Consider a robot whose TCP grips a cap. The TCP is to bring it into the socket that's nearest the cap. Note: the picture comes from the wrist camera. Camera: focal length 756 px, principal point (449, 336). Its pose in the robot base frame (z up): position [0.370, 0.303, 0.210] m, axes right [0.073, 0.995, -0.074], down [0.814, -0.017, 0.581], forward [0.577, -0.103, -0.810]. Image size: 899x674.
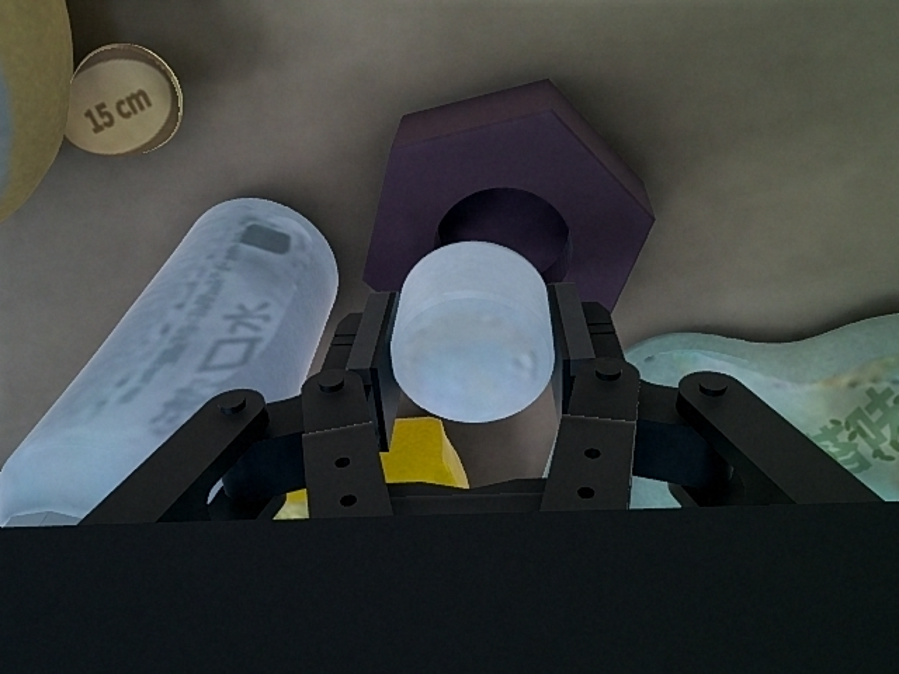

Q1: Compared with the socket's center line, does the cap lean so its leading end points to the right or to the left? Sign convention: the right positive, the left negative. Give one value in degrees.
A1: -1
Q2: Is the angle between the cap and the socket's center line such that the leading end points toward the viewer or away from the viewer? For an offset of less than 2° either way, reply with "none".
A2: none
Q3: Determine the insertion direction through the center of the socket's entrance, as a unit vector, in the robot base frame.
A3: [0.00, 0.00, -1.00]
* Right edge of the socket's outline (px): (572, 256)
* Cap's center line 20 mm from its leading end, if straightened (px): (470, 352)
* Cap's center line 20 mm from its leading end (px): (472, 351)
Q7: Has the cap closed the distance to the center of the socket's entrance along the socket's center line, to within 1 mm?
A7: No
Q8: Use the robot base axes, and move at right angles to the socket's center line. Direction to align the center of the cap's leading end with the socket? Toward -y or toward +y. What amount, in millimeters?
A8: +y, 6.6 mm
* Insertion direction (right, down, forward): [0.07, -0.58, 0.81]
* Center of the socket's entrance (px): (502, 252)
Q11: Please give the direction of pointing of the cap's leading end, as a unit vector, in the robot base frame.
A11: [0.00, -0.02, -1.00]
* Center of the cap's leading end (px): (474, 304)
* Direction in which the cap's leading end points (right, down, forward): [0.06, -0.58, 0.81]
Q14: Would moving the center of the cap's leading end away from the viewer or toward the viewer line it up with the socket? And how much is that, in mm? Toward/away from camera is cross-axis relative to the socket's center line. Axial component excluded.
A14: Toward, 1.7 mm
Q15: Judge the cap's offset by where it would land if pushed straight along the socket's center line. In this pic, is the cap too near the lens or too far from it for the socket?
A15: Too far
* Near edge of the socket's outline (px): (507, 187)
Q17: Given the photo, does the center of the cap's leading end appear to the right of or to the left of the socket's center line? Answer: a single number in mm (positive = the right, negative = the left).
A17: -6.5
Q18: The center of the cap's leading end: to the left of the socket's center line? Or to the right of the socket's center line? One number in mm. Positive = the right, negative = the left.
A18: -6.5
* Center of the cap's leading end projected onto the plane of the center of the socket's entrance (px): (478, 256)
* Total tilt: 1°
